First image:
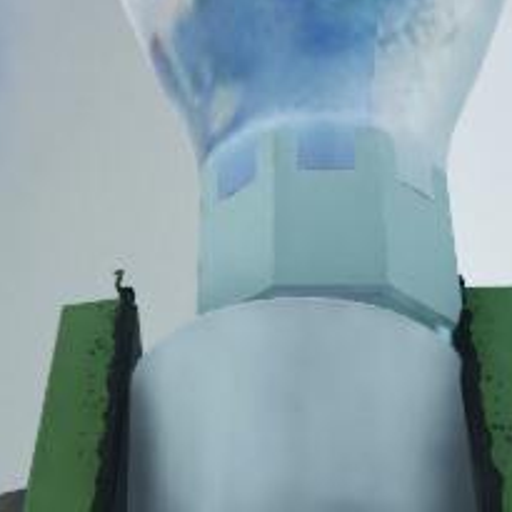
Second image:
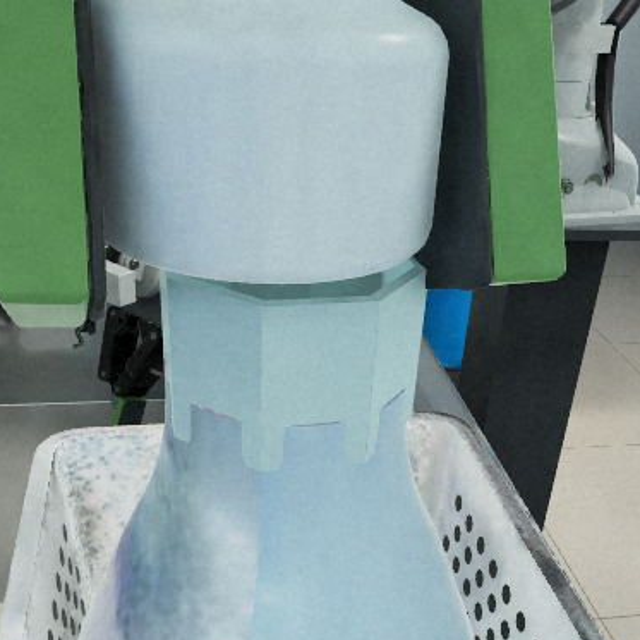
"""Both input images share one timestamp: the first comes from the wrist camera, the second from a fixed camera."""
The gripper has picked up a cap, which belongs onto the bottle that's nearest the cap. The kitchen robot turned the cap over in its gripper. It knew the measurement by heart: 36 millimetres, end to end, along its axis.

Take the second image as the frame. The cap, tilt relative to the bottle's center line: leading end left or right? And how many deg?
left, 1 degree
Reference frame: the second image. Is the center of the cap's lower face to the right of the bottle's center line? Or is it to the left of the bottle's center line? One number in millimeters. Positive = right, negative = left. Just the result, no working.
-3.1
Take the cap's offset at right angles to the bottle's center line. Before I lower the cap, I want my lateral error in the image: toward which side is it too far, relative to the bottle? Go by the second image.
The left.
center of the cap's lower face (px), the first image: [299, 381]
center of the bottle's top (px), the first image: [328, 356]
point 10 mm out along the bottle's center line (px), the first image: [332, 452]
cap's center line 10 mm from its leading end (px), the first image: [302, 481]
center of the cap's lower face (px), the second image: [262, 227]
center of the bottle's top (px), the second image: [291, 251]
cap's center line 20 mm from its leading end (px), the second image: [267, 16]
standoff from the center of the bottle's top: 2.7 mm
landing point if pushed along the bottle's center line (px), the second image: [262, 252]
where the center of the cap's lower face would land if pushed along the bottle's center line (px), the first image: [298, 355]
